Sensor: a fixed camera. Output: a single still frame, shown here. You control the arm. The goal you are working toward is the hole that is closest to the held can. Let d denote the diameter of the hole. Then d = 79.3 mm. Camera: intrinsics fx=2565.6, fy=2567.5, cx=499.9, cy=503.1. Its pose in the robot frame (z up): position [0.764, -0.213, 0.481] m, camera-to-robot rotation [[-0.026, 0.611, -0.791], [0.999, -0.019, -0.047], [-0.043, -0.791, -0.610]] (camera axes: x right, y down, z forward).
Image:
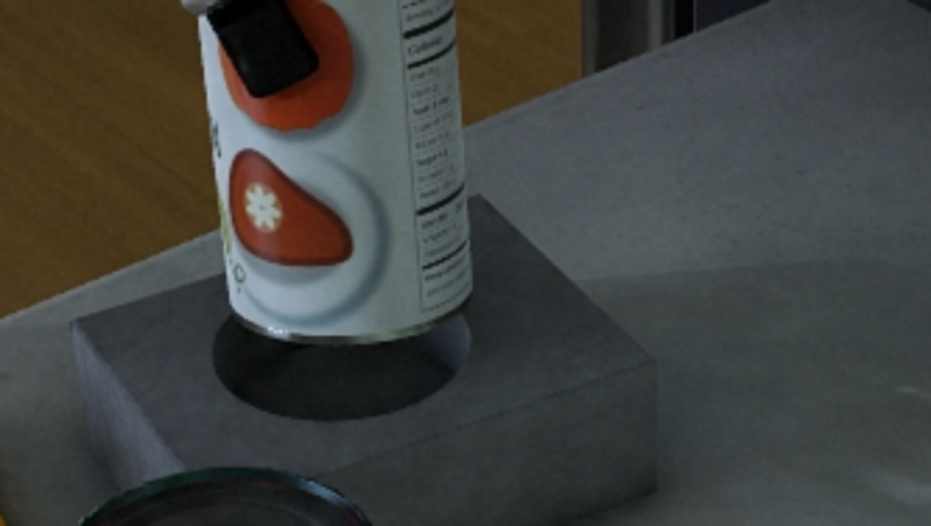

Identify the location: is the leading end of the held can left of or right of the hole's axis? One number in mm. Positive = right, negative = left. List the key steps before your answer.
Bottom at (351, 299), hole at (340, 344)
Gap along the axis ≈ 10.8 mm
Pushed straight in, it lands at (354, 329)
Its miss has a component of 15.3 px right
Scale that way ≈ 3.31 px/mm
Offset = 15.3 / 3.31 = 4.6 mm
Answer: 4.6
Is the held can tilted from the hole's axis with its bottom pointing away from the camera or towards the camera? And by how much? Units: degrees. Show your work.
Bottom at (351, 299)
50 mm back along its center line: (338, 141)
If it were straight, that would be at (338, 154)
The difference has a component of 15.7 px away from the camera
At about 1.71 px/mm, that's 15.7 / 1.71 = 9.2 mm
Its upper end leans asin(9.2 / 50) = 11° that way, so its bottom points towards the camera
Answer: 11° towards
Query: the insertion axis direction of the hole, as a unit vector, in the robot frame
[0.00, 0.00, -1.00]
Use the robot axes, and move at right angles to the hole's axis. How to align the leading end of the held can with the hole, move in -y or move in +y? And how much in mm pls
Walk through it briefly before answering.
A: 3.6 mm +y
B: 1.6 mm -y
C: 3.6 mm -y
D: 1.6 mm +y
Move right ≈ -4.6 mm, along [-0.13, 0.99, 0.00]
Move away from the camera ≈ -7.3 mm, along [-0.99, -0.13, 0.00]
y: -4.6 × 0.99 + -7.3 × -0.13 = -3.6 mm
Answer: C
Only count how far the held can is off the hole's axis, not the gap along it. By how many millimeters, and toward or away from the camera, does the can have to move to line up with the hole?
7.3 mm toward the camera.
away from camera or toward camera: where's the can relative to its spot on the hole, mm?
away from camera, 7.3 mm
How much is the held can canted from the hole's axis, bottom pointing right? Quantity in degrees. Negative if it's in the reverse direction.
-1
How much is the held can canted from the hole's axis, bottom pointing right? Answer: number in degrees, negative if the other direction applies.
-1
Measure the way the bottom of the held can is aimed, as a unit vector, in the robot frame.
[0.18, 0.01, -0.98]
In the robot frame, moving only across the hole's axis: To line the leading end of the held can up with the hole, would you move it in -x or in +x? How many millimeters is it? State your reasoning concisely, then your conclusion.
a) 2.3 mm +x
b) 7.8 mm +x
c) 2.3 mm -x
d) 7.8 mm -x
Move right ≈ -4.6 mm, along [-0.13, 0.99, 0.00]
Move away from the camera ≈ -7.3 mm, along [-0.99, -0.13, 0.00]
x: -4.6 × -0.13 + -7.3 × -0.99 = 7.8 mm
Answer: b
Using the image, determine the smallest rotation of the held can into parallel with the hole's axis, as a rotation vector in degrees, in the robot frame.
[-1, 11, 0]
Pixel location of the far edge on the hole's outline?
(334, 274)
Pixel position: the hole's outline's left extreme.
(209, 356)
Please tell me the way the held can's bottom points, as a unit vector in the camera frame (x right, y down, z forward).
[0.05, 0.89, 0.45]
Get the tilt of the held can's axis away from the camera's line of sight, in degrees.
68
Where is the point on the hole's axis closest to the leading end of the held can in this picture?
(337, 314)
